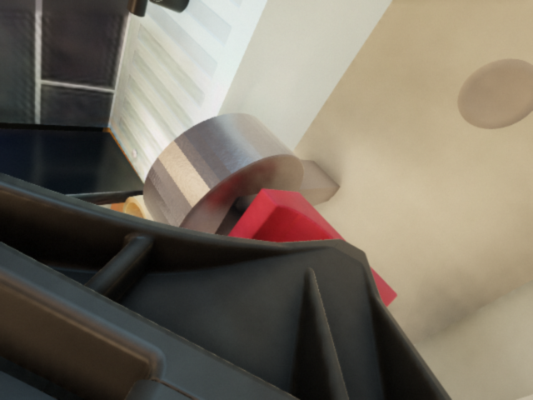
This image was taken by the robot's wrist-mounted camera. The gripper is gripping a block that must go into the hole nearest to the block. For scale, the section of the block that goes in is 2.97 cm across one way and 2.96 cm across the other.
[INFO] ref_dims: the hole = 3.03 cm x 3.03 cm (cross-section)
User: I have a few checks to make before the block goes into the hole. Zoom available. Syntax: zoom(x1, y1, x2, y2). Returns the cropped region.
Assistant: zoom(160, 120, 300, 260)
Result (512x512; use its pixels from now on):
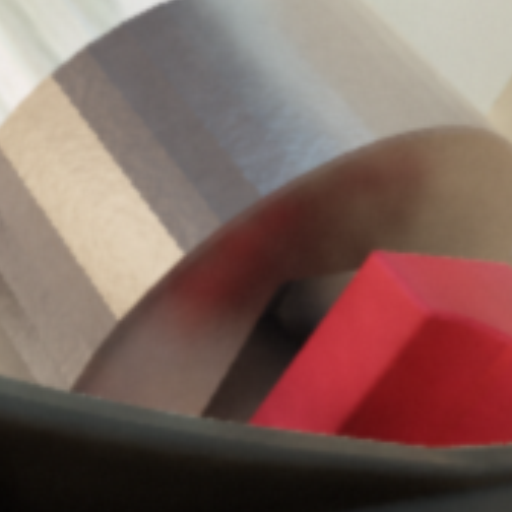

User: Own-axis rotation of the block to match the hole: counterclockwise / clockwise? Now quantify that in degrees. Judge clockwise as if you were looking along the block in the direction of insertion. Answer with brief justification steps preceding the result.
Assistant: Across its leading end, its midline runs from [315, 424] to [446, 254]
Matched to the hole, that would run from [327, 422] to [434, 254]
So it's rolled about 9° clockwise
Final answer: 9° counterclockwise

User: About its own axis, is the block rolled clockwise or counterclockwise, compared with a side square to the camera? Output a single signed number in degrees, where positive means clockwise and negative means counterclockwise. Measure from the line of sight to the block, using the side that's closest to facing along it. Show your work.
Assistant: Across its leading end, its midline runs from [315, 424] to [446, 254]
Square to the camera, that would run from [286, 418] to [468, 267]
So it's rolled about 28° counterclockwise
Final answer: -28

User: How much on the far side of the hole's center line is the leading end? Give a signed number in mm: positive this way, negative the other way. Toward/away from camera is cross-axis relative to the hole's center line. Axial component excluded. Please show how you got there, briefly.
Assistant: Leading end at [378, 343], hole at [314, 348]
Gap along the axis ≈ 8.8 mm
Pushed straight in, it lands at [337, 293]
Its miss has a component of 28.2 px closer to the camera
Scale that way ≈ 3.1 px/mm
Offset = 28.2 / 3.1 = 9.1 mm
Final answer: -9.1

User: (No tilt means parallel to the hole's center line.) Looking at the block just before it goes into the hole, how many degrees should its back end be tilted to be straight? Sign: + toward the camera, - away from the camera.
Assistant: -4°

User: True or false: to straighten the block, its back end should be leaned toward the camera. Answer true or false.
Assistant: false

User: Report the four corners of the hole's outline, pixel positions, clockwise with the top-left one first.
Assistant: [280, 282], [438, 257], [339, 397], [183, 443]

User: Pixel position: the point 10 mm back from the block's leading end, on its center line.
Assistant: [425, 400]

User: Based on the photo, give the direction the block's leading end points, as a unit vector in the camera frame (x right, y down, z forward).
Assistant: [-0.58, -0.68, 0.45]

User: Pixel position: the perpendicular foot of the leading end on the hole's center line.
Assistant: [351, 396]
